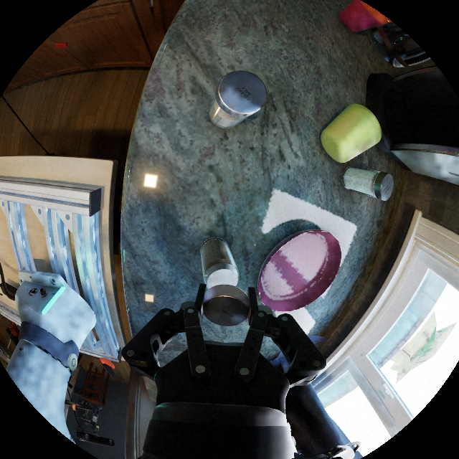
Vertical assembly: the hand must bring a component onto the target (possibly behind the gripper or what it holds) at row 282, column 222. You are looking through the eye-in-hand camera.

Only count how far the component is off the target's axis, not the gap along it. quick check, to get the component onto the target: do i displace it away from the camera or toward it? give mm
away from the camera, 6.5 mm
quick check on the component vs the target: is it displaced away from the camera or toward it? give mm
toward the camera, 6.5 mm
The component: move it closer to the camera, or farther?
Farther
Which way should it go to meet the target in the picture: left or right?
Right
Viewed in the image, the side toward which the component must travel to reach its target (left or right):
Right
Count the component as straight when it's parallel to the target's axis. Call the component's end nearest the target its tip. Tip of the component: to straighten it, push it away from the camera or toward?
Toward
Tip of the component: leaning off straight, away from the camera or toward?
Away
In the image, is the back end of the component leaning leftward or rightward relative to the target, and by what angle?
Leftward, 14.9°
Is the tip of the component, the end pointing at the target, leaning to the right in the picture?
Yes
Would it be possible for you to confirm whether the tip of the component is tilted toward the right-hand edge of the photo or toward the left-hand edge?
It is tilted toward the right-hand edge.
